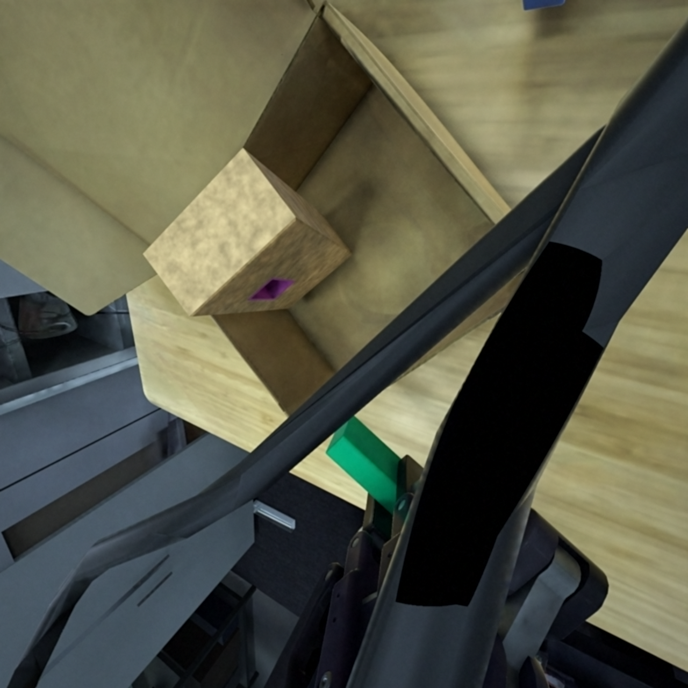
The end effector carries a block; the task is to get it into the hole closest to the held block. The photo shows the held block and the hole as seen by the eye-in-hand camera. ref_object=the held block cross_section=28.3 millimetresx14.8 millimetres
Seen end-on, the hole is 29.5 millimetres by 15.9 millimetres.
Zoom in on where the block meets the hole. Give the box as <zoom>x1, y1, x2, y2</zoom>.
<zoom>160, 180, 490, 510</zoom>
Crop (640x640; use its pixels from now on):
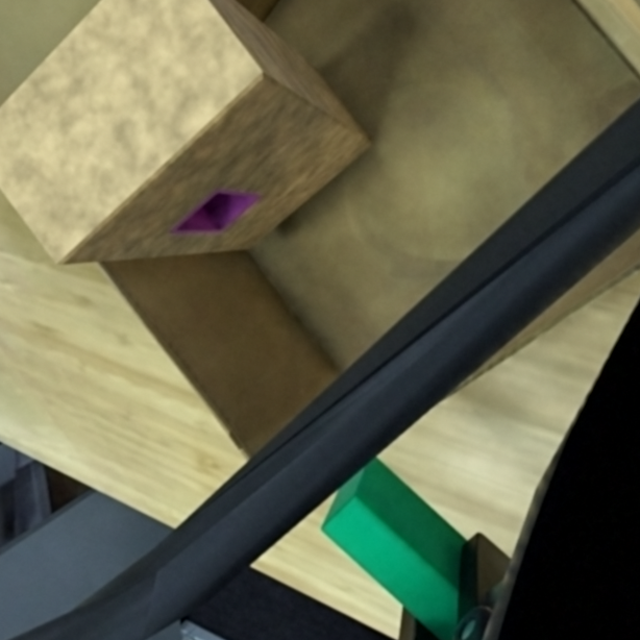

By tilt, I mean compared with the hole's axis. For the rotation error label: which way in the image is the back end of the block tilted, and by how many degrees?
Right, 10°

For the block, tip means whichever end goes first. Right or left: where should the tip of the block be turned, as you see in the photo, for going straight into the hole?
right

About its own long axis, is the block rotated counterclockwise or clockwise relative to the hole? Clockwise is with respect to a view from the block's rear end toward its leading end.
Counterclockwise

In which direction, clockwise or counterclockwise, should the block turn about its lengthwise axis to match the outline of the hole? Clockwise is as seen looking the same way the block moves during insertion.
Clockwise

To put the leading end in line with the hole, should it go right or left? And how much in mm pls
18.0 mm right

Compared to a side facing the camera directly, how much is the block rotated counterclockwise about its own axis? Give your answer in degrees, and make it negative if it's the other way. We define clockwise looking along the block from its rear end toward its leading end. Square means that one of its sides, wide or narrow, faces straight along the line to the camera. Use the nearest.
+28

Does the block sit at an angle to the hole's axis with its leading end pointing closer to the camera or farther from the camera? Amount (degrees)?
1° closer

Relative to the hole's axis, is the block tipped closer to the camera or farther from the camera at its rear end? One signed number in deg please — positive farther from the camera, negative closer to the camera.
+1

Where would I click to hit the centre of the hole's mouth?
(219, 212)

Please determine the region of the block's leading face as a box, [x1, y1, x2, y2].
[318, 451, 372, 530]

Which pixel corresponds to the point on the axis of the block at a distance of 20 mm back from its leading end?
(398, 535)

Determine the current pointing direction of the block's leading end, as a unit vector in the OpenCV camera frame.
[-0.74, -0.68, -0.01]

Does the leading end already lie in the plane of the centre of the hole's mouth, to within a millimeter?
No

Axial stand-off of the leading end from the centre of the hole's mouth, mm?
85.3 mm

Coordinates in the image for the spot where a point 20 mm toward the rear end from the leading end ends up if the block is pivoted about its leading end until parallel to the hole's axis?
(389, 545)

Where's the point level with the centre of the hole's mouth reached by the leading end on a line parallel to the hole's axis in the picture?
(168, 250)

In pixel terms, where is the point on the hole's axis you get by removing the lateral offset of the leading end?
(397, 449)

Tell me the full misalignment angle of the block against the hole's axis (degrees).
11
